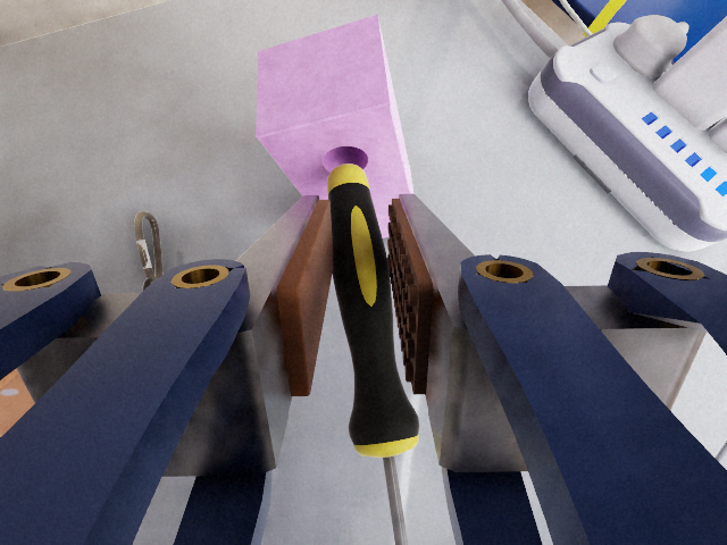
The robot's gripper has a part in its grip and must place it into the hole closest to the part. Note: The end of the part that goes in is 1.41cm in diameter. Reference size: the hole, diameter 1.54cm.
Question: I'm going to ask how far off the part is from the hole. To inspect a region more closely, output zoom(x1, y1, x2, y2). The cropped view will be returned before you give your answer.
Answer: zoom(240, 120, 440, 320)
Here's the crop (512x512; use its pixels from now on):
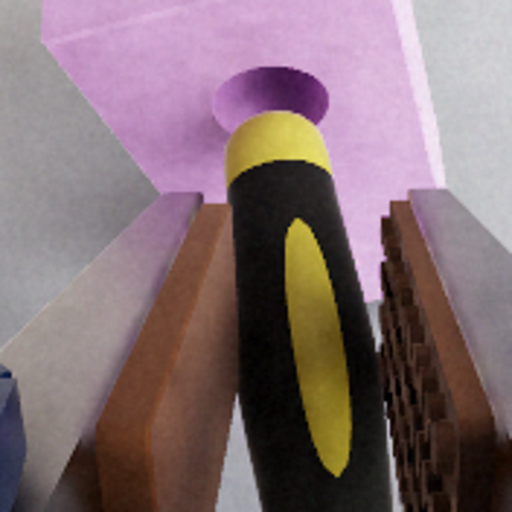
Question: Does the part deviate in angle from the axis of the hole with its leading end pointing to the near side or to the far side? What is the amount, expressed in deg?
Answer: 1° to the far side
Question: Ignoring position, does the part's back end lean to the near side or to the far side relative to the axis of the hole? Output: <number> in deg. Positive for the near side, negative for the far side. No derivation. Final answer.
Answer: 1
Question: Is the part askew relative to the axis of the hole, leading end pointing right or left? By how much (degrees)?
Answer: 3° left
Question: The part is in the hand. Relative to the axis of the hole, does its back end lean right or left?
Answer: Right
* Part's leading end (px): (271,130)
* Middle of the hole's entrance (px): (271,105)
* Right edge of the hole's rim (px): (329,101)
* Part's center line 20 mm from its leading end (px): (291,266)
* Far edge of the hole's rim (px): (273,140)
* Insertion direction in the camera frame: [-0.08, -0.94, 0.34]
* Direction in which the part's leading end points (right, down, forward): [-0.14, -0.93, 0.35]
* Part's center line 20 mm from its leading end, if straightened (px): (282,268)
